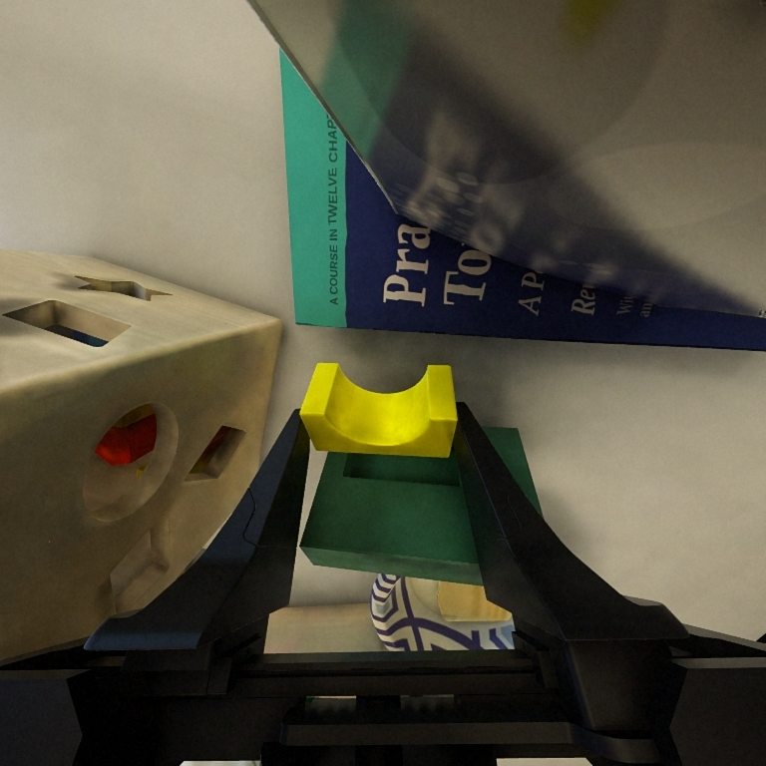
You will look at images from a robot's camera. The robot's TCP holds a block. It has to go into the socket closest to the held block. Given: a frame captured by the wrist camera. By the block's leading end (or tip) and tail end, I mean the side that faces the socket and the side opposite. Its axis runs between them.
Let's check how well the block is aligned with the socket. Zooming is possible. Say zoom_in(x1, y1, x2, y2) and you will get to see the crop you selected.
zoom_in(230, 350, 560, 680)
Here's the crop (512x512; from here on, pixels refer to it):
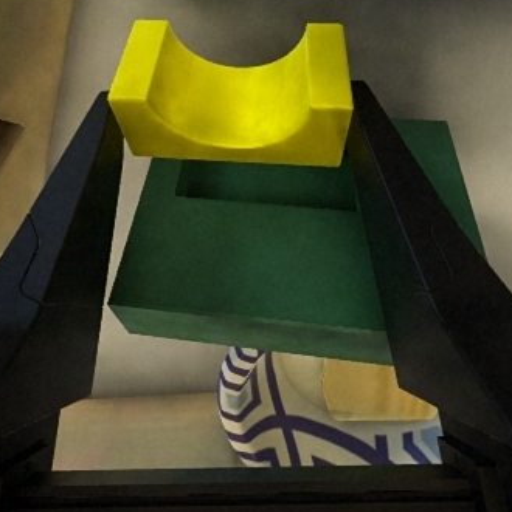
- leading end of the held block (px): [237, 120]
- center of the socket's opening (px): [270, 161]
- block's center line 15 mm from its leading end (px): [235, 89]
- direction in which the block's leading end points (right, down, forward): [0.05, 0.69, 0.72]
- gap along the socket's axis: 25 mm
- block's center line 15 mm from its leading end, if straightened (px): [234, 87]
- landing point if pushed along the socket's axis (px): [241, 164]
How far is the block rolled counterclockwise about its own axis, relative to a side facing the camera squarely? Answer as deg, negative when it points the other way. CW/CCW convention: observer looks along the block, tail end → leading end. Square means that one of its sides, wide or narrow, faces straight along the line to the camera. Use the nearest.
-9
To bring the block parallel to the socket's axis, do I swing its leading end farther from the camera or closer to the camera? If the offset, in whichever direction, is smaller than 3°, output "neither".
closer
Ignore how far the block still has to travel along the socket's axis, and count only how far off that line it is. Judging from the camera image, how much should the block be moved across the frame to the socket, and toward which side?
10 mm toward the right
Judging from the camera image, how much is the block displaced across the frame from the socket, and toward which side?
10 mm toward the left
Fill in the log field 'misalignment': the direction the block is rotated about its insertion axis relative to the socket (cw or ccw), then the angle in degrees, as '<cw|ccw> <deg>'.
ccw 2
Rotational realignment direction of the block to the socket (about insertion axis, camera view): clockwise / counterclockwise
clockwise
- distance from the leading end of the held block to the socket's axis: 10 mm
